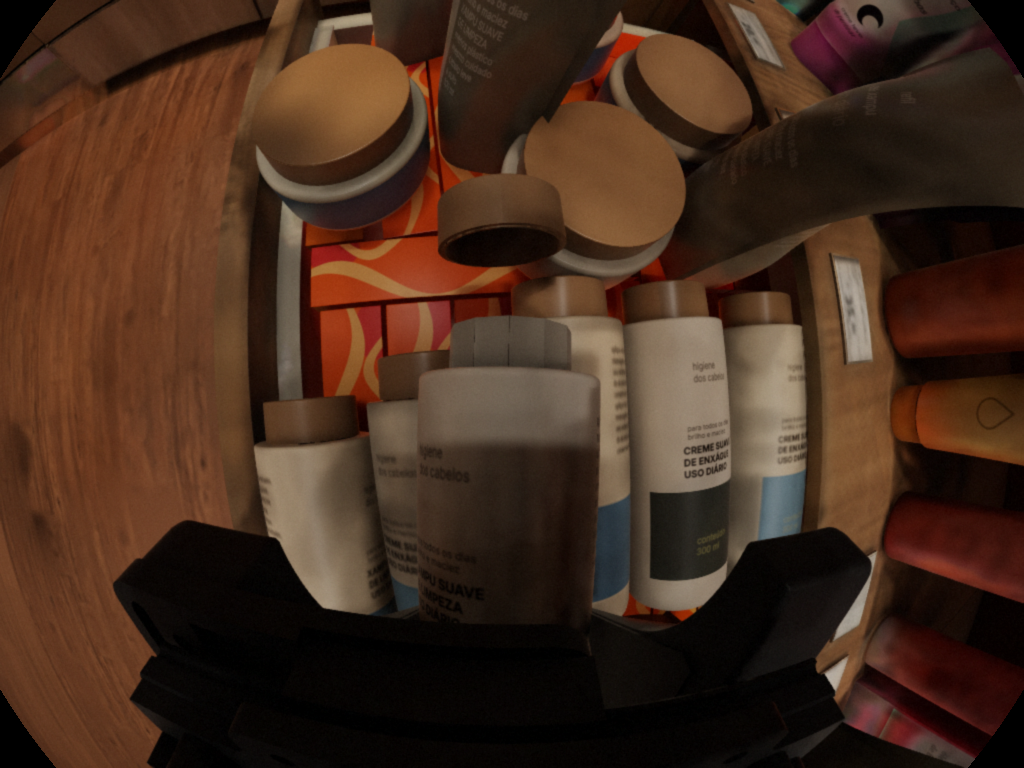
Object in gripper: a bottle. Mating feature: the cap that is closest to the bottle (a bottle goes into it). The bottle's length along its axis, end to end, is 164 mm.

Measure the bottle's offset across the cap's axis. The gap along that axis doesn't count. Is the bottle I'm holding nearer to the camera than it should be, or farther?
It's nearer than it should be.

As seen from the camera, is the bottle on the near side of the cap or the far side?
near

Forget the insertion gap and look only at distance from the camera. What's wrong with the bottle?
Too close to the camera.

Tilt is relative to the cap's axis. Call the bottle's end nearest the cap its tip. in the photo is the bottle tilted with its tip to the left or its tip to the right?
right

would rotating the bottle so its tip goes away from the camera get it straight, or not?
no
